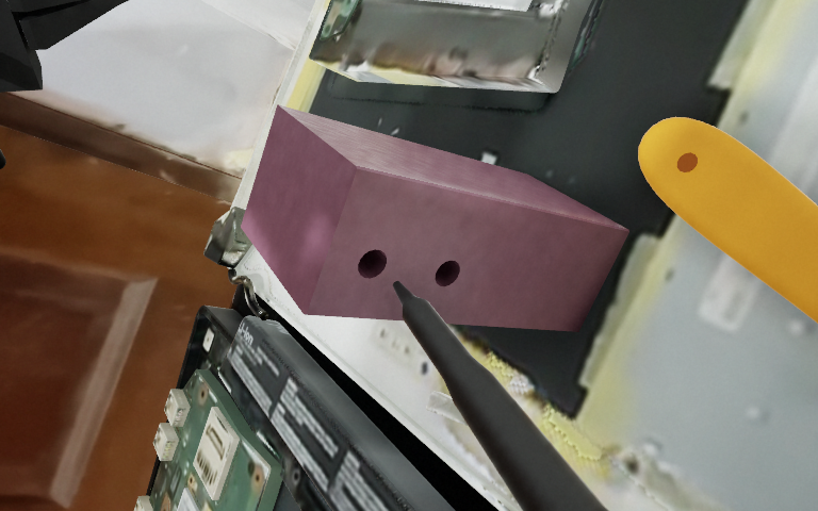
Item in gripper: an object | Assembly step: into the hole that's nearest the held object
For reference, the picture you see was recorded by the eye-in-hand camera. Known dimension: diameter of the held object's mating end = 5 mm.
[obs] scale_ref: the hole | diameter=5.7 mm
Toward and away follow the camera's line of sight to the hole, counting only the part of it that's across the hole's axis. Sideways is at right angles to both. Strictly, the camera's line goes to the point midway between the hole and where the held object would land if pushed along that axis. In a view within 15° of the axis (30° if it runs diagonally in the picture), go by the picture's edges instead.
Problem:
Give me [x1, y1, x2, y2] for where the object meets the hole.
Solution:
[330, 160, 570, 400]
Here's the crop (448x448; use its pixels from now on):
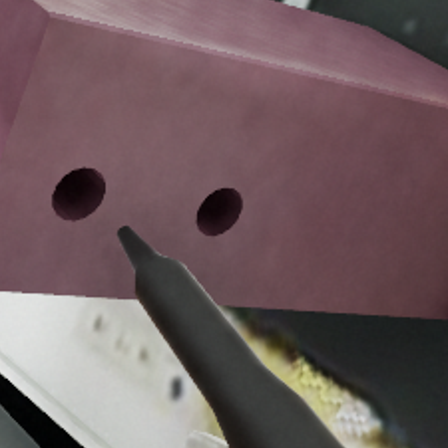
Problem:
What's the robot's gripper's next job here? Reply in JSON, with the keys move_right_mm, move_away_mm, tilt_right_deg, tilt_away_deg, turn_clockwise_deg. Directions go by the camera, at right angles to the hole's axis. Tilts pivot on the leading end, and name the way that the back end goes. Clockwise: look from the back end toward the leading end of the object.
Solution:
{"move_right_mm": -0.4, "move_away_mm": 2.6, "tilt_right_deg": 6, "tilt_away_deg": -4, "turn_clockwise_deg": 0}
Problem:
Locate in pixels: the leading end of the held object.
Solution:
(123, 232)
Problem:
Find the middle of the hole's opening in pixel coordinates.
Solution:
(79, 194)
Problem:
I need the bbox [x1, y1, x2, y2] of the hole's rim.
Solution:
[52, 167, 105, 220]
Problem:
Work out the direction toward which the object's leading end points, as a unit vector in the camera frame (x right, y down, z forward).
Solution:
[-0.45, -0.56, 0.70]
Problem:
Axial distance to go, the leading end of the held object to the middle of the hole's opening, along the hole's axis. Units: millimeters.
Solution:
10.9 mm
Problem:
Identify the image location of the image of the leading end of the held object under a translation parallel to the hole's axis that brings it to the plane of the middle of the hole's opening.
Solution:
(67, 176)
